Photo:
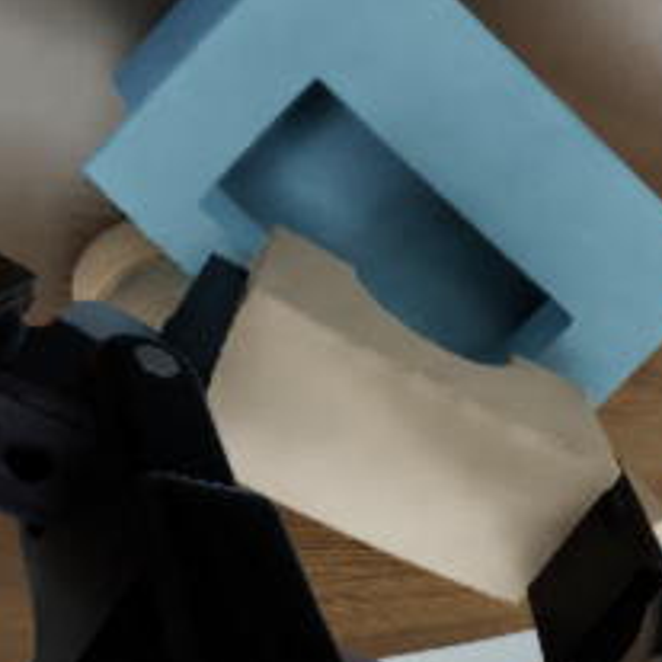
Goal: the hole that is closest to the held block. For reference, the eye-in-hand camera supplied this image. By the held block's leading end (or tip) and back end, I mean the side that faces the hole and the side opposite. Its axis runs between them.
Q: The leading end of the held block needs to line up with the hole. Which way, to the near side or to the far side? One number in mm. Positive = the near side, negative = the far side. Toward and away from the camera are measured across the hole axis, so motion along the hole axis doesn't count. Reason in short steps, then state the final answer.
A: Leading end at [391, 377], hole at [388, 265]
Gap along the axis ≈ 3.4 mm
Pushed straight in, it lands at [391, 369]
Its miss has a component of 104.0 px to the far side
Scale that way ≈ 5.43 px/mm
Offset = 104.0 / 5.43 = 19.2 mm
So: 19.2
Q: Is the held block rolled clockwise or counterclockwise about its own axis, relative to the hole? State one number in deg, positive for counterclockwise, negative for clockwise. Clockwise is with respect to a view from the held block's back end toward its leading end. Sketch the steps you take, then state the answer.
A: Across its leading end, its midline runs from [233, 291] to [539, 449]
Matched to the hole, that would run from [257, 260] to [515, 475]
So it's rolled about 13° counterclockwise
So: 13
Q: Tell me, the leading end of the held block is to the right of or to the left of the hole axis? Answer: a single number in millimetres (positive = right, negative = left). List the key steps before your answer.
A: Leading end at [391, 377], hole at [388, 265]
Gap along the axis ≈ 3.4 mm
Pushed straight in, it lands at [391, 369]
Its miss has a component of 1.0 px right
Scale that way ≈ 5.84 px/mm
Offset = 1.0 / 5.84 = 0.2 mm
So: 0.2
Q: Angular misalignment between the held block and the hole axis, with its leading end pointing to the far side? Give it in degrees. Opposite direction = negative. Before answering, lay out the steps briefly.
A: If it were straight, the held block would be seen about 23° from end-on
It's seen about 26° from end-on
Its back end leans 26 - 23 = 3° to the far side, so its leading end points to the near side
So: -3
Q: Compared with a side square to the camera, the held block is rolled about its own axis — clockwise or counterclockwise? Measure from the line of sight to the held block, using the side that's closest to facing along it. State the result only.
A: Clockwise
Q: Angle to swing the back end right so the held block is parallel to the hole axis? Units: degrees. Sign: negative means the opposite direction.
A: 0
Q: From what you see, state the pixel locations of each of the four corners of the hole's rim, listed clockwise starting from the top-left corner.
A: [316, 75], [576, 319], [456, 434], [195, 202]
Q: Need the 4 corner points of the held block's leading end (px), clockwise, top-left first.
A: [275, 220], [585, 386], [495, 507], [194, 356]
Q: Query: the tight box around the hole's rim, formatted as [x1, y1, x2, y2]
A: [195, 75, 576, 434]
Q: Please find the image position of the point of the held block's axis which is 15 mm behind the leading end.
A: [392, 418]
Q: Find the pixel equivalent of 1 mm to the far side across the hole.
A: 5.6
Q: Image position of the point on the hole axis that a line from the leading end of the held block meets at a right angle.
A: [388, 271]
